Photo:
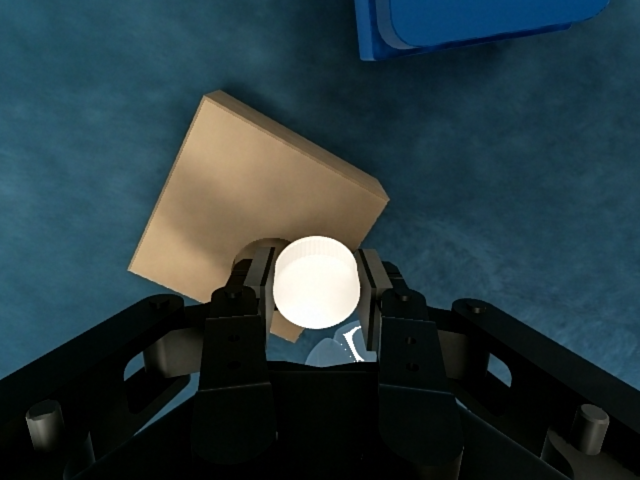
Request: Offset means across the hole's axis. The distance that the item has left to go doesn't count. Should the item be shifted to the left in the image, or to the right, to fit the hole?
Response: It should be shifted to the left.
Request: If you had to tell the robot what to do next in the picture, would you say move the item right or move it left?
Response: I'd say move it left.
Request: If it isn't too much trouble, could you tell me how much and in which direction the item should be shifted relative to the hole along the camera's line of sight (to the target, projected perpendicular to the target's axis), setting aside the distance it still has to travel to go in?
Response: 5 mm away from the camera
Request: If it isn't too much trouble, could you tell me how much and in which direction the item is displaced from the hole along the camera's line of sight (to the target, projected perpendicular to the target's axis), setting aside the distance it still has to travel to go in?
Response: 5 mm toward the camera
